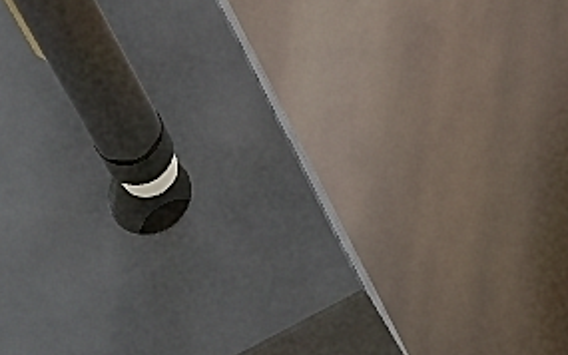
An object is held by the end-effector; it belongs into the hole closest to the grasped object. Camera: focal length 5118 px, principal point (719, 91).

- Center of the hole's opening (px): (149, 194)
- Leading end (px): (150, 172)
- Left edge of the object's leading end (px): (121, 174)
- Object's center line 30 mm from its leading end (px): (81, 48)
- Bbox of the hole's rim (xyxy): [107, 154, 191, 234]
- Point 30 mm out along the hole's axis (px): (74, 83)
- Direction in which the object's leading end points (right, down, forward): [0.13, 0.42, 0.90]
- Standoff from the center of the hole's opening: 2.2 mm
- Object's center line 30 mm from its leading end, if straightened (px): (75, 60)
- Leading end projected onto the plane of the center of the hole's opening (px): (155, 180)
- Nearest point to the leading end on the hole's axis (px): (144, 186)

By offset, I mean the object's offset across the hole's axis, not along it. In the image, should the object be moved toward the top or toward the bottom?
Bottom

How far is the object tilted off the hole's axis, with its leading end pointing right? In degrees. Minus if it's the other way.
-1.0

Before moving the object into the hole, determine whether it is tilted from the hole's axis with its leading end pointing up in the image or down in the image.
Down

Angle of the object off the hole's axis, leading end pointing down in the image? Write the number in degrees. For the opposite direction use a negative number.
2.4

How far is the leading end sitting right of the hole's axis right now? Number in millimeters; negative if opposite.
0.6

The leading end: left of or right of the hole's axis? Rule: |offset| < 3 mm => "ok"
ok
